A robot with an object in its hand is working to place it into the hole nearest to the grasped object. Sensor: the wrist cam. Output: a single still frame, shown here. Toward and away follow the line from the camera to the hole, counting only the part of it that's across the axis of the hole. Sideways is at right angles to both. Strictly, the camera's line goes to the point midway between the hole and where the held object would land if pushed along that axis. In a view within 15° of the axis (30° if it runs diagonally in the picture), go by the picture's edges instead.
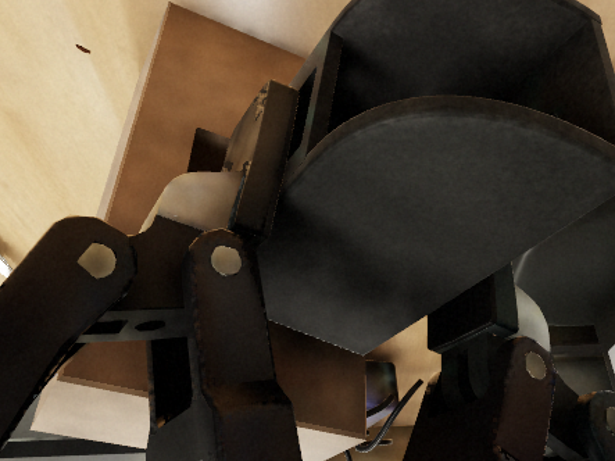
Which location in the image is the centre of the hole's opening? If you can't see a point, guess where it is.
[263, 217]

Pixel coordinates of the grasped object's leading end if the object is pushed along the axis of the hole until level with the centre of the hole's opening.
[285, 264]

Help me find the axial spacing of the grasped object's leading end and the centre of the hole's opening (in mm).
8.3 mm

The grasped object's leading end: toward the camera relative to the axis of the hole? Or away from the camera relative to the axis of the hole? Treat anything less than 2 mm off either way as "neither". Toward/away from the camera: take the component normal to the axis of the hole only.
toward

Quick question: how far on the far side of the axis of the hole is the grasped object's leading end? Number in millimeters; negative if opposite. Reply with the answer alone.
-6.8

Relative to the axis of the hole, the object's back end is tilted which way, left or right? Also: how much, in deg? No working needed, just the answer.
right, 1°

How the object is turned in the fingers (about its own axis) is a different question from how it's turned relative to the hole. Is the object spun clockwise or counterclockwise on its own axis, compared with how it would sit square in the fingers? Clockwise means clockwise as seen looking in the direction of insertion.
clockwise

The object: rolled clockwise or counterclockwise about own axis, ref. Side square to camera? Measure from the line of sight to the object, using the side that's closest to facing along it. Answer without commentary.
counterclockwise

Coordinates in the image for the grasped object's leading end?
[299, 249]

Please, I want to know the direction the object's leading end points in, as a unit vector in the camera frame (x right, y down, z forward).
[-0.48, 0.53, 0.70]

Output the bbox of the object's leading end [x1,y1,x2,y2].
[198, 152, 377, 358]

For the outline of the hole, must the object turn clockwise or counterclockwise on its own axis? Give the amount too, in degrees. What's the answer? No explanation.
counterclockwise, 7°

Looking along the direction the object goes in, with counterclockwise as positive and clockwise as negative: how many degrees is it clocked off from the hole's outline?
-7°

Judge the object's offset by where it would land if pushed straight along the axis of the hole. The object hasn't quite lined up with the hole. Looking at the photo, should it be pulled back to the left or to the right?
It should be pulled back to the left.

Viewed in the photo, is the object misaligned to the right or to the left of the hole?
Right

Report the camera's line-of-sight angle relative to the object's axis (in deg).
40°

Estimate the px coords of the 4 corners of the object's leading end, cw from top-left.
[241, 152], [377, 215], [363, 358], [198, 294]

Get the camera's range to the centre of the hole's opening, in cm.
17.4 cm

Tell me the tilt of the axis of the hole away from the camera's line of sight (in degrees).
39°

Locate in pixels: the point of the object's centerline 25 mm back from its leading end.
[348, 200]
